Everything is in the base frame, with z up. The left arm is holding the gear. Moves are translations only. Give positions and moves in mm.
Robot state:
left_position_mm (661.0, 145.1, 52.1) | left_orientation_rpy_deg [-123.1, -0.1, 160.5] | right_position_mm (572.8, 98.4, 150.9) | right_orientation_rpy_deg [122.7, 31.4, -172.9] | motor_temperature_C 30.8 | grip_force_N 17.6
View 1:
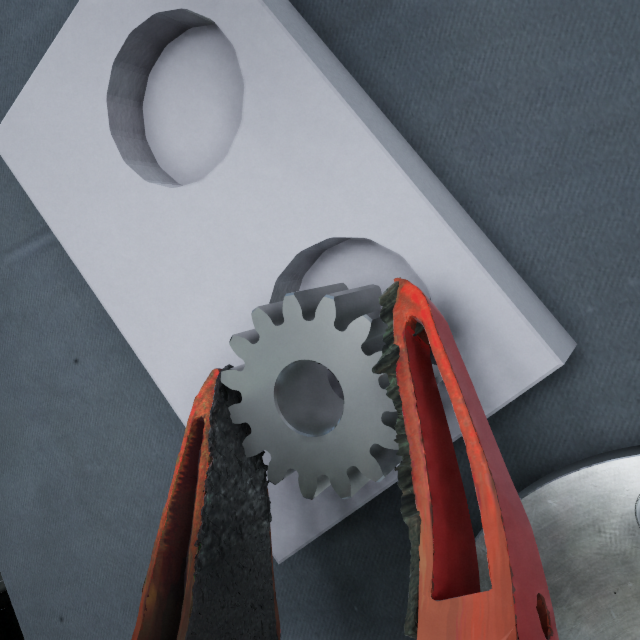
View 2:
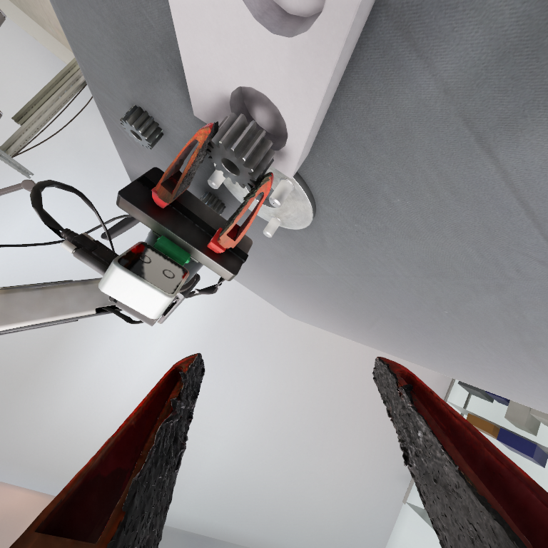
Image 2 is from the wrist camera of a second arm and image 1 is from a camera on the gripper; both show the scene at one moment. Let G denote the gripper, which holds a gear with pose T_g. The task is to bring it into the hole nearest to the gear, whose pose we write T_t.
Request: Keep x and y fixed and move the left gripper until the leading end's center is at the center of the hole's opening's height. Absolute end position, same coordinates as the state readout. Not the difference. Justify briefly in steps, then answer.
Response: Now at (661.0, 145.1, 52.1)
Move by (0.0, 0.0, -8.2)
x: 661.0 + 0.0 = 661.0
y: 145.1 + 0.0 = 145.1
z: 52.1 - 8.2 = 43.9
Answer: (661.0, 145.1, 43.9)
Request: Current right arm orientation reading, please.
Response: [122.7, 31.4, -172.9]
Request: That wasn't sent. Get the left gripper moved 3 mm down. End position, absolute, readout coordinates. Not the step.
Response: (661.0, 145.1, 49.1)
